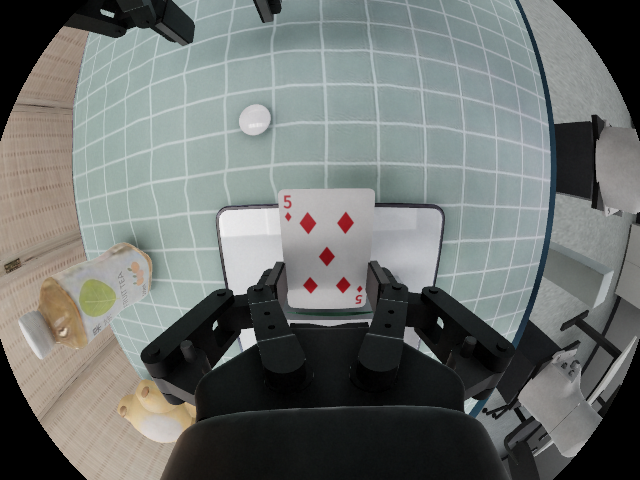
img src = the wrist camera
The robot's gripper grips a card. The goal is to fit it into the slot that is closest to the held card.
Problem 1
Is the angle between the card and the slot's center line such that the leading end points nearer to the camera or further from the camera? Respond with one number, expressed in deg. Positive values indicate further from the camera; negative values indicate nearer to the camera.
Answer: 7.9
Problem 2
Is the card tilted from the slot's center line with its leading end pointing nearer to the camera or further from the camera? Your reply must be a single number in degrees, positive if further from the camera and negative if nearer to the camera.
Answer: 7.9
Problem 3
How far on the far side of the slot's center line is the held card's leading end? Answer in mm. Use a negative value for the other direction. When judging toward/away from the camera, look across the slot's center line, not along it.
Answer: 1.9
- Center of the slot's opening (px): [335, 314]
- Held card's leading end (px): [326, 308]
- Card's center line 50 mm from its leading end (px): [326, 245]
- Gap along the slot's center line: 4.1 mm
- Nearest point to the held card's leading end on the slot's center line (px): [336, 309]
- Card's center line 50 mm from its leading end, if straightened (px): [326, 241]
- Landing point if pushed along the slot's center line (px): [326, 312]
